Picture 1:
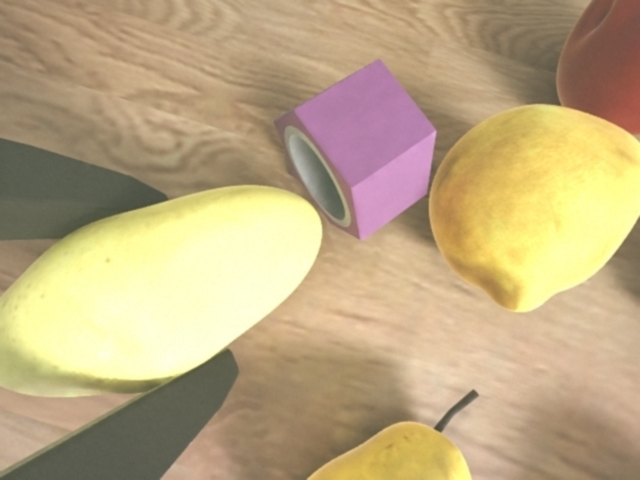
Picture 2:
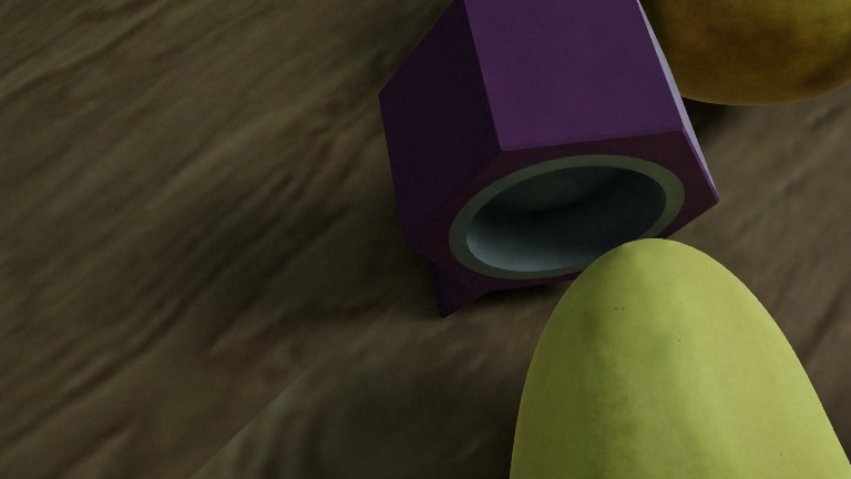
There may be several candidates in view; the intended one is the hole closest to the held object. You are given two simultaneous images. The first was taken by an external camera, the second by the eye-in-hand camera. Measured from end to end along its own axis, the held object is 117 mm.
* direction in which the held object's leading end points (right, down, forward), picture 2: [0.03, -0.92, 0.40]
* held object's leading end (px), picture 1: (318, 215)
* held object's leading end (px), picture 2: (648, 244)
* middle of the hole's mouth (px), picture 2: (565, 222)
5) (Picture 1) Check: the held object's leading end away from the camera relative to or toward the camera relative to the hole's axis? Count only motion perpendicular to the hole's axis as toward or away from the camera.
toward
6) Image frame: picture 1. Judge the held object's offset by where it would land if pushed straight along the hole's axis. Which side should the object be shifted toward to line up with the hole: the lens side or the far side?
the far side
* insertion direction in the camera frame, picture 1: [0.81, -0.57, 0.16]
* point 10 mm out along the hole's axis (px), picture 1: (294, 194)
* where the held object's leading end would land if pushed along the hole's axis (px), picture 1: (336, 203)
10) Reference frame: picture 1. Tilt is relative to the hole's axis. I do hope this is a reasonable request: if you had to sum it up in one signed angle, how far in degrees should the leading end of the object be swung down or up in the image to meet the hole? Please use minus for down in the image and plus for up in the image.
+9°
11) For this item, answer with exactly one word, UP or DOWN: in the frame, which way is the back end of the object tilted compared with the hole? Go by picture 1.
UP
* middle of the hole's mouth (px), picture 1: (316, 180)
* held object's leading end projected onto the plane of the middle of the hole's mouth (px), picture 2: (635, 204)
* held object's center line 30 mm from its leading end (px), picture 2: (663, 417)
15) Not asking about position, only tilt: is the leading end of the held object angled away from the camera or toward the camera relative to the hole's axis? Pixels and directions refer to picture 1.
toward
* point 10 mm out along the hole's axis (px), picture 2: (579, 271)
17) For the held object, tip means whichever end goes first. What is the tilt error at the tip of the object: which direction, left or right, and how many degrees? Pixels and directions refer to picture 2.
Right, 12°
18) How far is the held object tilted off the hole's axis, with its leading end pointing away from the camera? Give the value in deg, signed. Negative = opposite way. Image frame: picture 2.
-2
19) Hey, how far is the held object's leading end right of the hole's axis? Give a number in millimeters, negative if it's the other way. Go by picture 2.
12.7
